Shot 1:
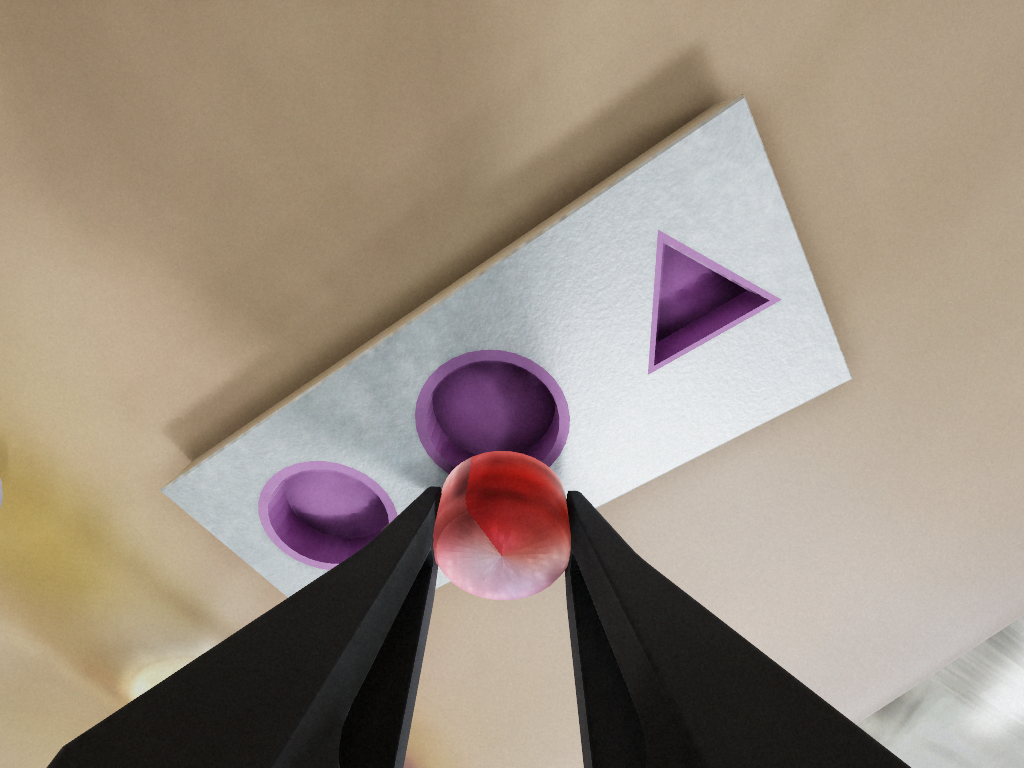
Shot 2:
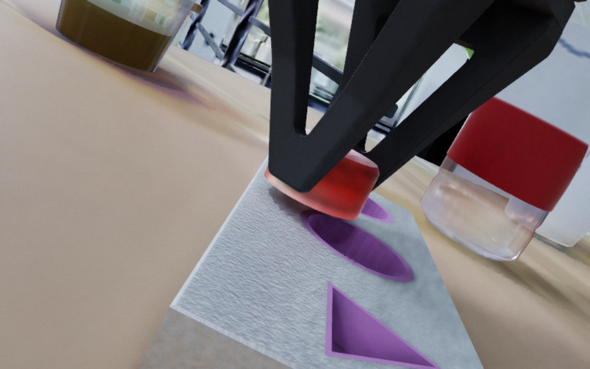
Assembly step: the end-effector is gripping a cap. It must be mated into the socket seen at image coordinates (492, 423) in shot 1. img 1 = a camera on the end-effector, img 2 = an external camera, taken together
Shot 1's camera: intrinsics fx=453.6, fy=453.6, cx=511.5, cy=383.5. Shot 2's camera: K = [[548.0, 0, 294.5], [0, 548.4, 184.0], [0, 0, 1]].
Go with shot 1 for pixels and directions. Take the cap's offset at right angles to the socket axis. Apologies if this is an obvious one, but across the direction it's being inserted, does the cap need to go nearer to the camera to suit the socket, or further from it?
nearer
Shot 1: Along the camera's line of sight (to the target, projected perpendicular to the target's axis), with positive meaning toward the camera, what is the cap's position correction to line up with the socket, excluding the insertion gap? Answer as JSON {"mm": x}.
{"mm": 20.5}
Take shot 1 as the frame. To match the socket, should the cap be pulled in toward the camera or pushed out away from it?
Pulled in
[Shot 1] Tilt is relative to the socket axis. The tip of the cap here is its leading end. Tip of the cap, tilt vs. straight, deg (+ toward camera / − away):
3.3°
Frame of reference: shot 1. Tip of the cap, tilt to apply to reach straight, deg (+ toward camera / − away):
-3.3°
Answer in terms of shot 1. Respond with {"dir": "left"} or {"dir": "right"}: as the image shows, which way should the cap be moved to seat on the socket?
{"dir": "left"}
